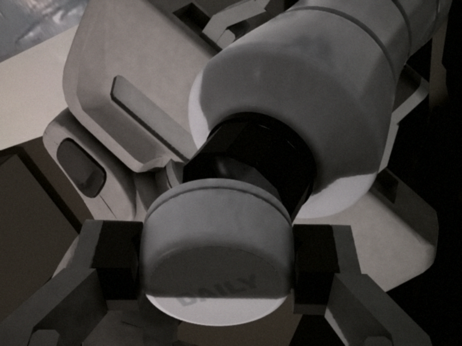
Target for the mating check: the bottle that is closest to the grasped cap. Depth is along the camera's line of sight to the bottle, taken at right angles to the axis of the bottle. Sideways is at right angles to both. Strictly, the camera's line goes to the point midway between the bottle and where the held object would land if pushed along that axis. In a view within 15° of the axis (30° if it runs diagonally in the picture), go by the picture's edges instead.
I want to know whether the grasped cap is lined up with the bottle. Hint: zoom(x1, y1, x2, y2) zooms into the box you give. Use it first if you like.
zoom(110, 50, 370, 310)
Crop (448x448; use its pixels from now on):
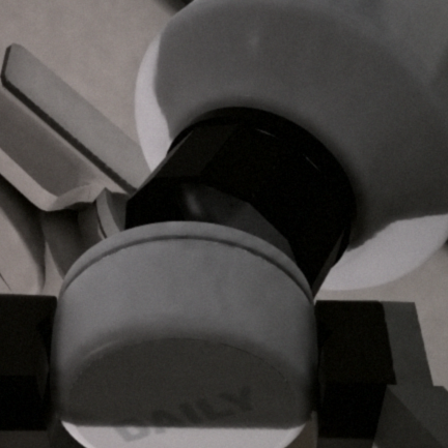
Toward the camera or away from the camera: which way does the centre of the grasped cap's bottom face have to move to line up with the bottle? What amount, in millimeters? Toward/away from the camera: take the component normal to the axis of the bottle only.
2.2 mm toward
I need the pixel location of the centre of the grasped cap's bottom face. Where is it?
(186, 311)
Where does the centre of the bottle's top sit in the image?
(213, 261)
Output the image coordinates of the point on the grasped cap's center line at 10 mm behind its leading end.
(184, 362)
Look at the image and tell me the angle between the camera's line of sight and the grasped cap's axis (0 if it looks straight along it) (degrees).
49
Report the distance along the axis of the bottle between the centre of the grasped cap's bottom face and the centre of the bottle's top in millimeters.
10.0 mm
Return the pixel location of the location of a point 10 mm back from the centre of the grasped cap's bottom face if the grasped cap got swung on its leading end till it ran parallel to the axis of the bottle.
(155, 356)
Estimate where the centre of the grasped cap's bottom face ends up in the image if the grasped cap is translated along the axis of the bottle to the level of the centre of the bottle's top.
(214, 271)
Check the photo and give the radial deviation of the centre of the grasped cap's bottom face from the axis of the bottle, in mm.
2.4
